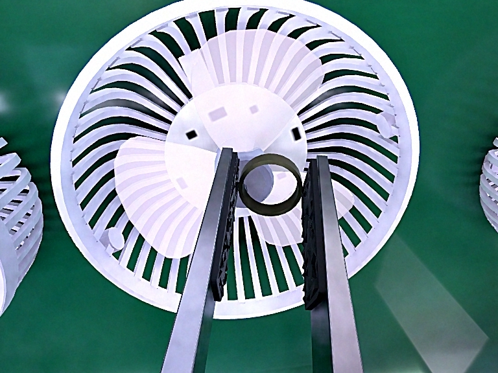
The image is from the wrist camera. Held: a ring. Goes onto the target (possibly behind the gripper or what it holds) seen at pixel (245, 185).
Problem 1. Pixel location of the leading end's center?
x=270, y=182
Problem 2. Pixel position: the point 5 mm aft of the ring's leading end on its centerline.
x=270, y=187
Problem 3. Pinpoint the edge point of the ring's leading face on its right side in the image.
x=300, y=175
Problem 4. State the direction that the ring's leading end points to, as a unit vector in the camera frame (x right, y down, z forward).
[0.08, -0.48, 0.87]
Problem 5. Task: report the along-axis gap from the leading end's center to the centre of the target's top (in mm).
10.2 mm
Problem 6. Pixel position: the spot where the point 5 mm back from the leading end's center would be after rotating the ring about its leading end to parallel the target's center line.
x=272, y=187
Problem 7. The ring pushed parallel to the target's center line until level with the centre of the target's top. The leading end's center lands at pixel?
x=266, y=172
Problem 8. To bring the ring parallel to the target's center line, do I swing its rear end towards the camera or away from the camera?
away
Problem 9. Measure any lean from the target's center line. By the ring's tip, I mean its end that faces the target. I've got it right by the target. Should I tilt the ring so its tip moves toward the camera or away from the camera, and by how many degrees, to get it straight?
Tip toward the camera, 4°
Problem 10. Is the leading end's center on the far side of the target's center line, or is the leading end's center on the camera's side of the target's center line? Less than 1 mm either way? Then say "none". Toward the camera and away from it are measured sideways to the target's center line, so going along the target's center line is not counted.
camera's side
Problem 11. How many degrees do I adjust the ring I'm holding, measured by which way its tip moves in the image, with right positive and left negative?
-11°
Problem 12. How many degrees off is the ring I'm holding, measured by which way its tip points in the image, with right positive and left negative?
11°
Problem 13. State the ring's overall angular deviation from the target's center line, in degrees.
11°
